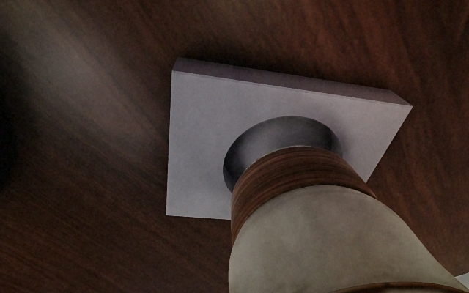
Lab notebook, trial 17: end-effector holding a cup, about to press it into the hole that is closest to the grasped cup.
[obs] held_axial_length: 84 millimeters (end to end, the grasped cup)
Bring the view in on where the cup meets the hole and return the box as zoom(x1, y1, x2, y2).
zoom(170, 43, 420, 293)
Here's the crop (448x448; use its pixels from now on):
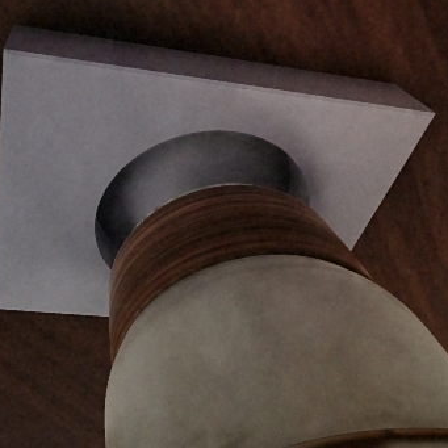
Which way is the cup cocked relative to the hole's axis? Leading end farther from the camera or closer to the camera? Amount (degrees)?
8 deg farther
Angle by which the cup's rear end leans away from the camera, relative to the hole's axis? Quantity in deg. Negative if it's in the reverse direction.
-8
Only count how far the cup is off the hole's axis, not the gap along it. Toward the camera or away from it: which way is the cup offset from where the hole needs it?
Away
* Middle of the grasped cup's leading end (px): [218, 274]
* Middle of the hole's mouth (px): [201, 225]
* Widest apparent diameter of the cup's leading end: 210 px
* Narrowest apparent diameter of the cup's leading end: 164 px
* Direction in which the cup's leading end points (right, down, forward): [-0.04, -0.45, 0.89]
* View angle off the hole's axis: 42 deg
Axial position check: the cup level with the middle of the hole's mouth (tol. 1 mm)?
No
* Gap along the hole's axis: 17.3 mm
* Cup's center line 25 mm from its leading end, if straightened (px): [240, 341]
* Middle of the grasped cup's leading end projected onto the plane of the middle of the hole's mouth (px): [206, 237]
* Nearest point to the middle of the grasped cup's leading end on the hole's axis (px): [213, 262]
